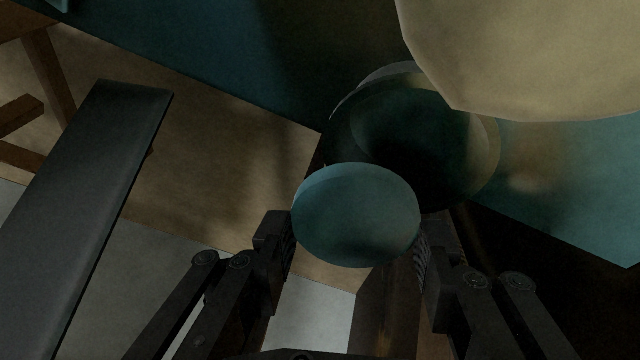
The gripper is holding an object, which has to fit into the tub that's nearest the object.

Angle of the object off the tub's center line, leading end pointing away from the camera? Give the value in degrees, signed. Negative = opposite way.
5
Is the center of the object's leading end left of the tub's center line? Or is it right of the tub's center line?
Left
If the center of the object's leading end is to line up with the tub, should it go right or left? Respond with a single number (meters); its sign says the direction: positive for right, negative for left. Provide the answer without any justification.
0.0162
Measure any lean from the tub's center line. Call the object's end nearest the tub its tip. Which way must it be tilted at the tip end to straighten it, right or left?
right
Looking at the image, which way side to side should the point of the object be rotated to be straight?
Right
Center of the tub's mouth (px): x=404, y=158
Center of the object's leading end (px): x=354, y=208
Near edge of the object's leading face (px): x=357, y=159
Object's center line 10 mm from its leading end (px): x=353, y=229
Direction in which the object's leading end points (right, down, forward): [0.11, -0.62, 0.78]
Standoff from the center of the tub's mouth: 0.0326 m
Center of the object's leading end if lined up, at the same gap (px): x=400, y=215
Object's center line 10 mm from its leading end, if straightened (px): x=349, y=230
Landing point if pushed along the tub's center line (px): x=365, y=153
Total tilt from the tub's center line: 9°
